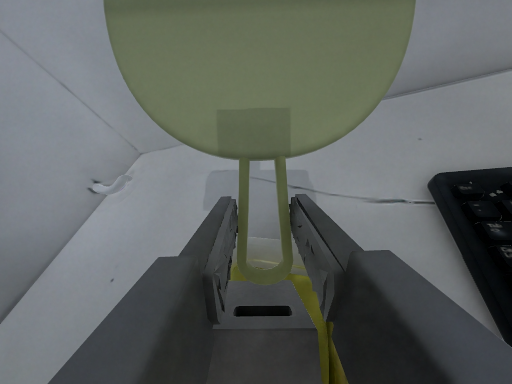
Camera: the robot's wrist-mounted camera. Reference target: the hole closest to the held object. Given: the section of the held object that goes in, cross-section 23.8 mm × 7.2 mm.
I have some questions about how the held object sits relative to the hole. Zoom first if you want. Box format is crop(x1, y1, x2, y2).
crop(130, 84, 430, 384)
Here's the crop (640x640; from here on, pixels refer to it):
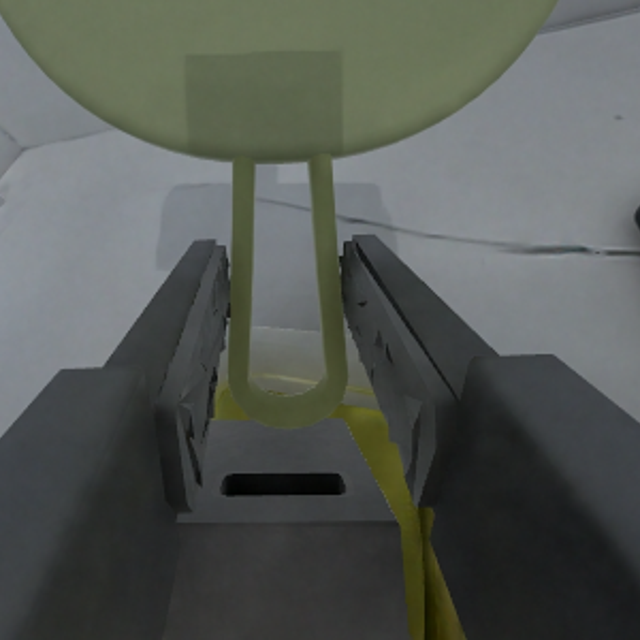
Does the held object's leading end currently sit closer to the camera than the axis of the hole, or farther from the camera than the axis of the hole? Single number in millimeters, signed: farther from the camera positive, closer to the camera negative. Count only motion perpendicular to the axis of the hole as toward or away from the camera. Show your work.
Leading end at (288, 421), hole at (282, 483)
Gap along the axis ≈ 11.6 mm
Pushed straight in, it lands at (290, 485)
Its miss has a component of 1.9 px closer to the camera
Scale that way ≈ 2.91 px/mm
Offset = 1.9 / 2.91 = 0.7 mm
=> -0.7
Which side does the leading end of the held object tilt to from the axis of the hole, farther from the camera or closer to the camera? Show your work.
If it were straight, the held object would be seen about 70° from end-on
It's seen about 56° from end-on
Its rear end leans 70 - 56 = 14° closer to the camera, so its leading end points farther from the camera
=> farther
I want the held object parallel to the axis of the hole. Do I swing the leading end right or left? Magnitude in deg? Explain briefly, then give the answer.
Leading end at (288, 421)
50 mm back along its center line: (281, 173)
If it were straight, that would be at (282, 185)
The difference has a component of 1.3 px left
At about 4.74 px/mm, that's 1.3 / 4.74 = 0.3 mm
Its rear end leans asin(0.3 / 50) = 0° that way
=> 0°
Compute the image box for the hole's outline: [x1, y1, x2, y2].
[218, 472, 348, 496]
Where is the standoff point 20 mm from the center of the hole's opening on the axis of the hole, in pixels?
(280, 377)
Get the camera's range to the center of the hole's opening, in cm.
8.3 cm
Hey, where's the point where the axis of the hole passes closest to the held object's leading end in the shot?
(281, 420)
